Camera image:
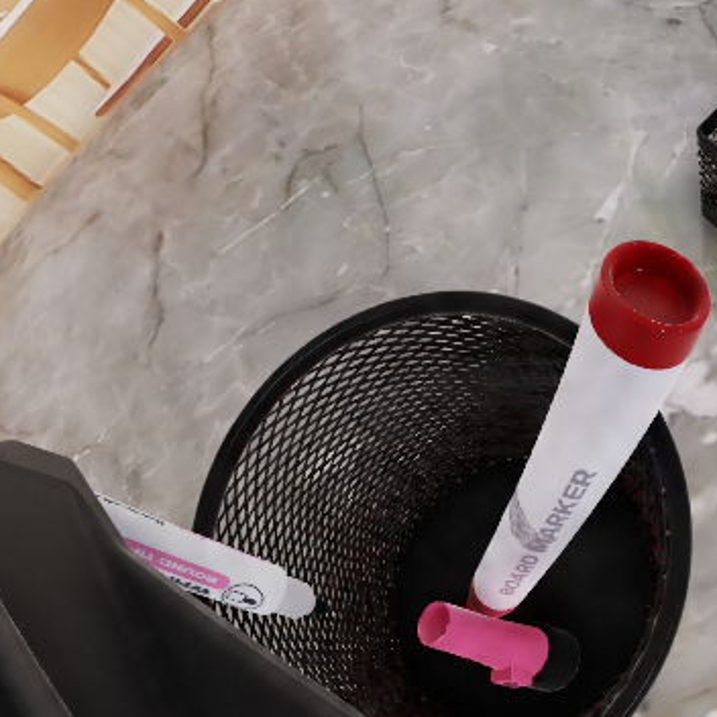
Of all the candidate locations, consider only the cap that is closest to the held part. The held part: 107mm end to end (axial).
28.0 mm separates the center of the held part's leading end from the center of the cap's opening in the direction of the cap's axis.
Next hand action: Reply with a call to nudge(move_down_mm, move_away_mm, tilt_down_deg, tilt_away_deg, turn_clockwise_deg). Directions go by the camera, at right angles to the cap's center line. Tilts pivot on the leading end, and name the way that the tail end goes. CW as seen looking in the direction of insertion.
nudge(-4.5, 0.5, 0, 8, 0)
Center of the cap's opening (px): [433, 622]
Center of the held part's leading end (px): [328, 610]
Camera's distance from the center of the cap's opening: 14.4 cm
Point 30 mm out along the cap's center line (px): [327, 586]
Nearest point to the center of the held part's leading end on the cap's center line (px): [335, 589]
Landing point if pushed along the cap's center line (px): [427, 642]
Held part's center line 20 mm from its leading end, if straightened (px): [243, 580]
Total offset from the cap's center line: 4.5 mm
